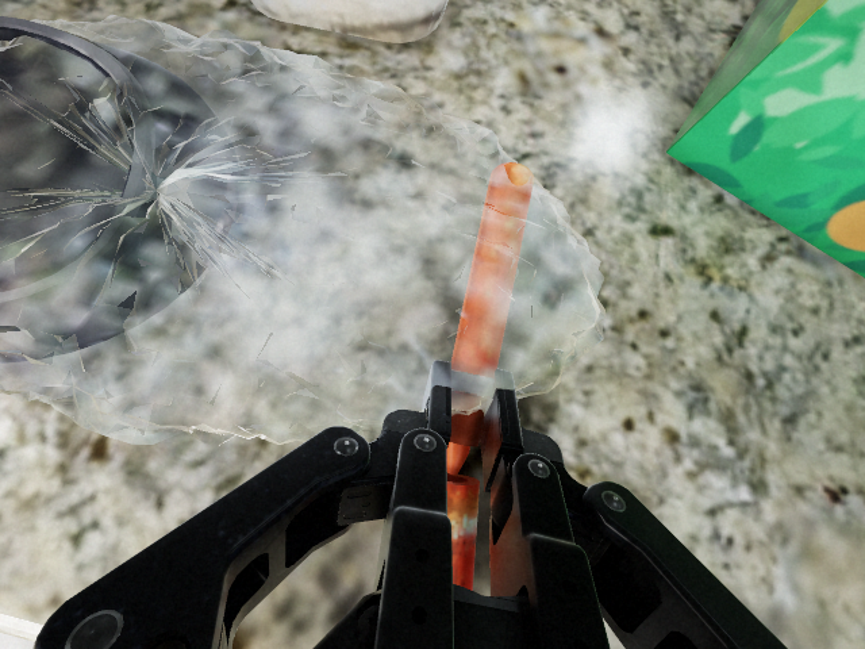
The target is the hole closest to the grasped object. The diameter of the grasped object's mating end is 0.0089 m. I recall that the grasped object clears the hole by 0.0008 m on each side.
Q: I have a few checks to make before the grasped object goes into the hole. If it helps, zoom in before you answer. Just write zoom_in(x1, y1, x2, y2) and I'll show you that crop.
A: zoom_in(380, 400, 520, 540)
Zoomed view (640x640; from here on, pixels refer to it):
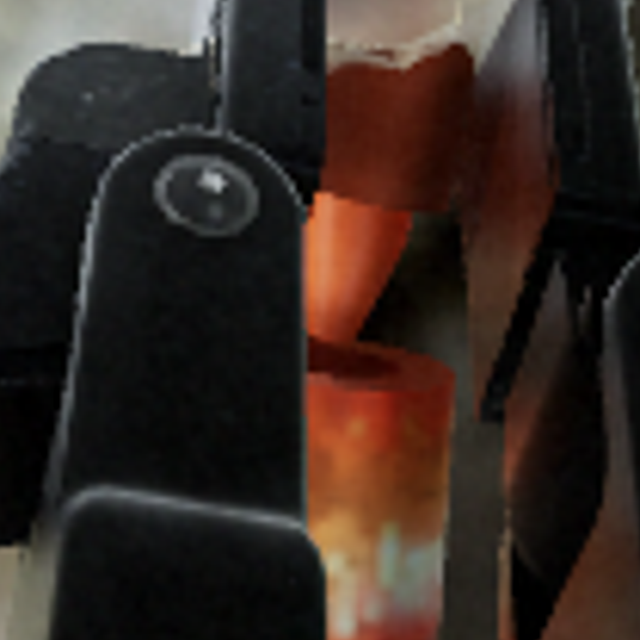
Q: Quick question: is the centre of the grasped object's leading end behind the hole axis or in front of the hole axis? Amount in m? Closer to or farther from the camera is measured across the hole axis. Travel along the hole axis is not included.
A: Unclear from this view: somewhere between 0.0070 m in front and 0.0030 m behind. I'd look again from closer, or from another side.
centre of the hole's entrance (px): (333, 361)
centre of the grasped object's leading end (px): (328, 335)
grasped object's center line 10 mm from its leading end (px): (354, 205)
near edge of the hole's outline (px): (332, 376)
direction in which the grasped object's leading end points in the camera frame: [-0.21, 0.97, -0.11]
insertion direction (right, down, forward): [-0.08, 0.98, -0.20]
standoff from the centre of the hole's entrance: 0.0016 m
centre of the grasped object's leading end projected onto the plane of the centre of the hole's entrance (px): (327, 356)
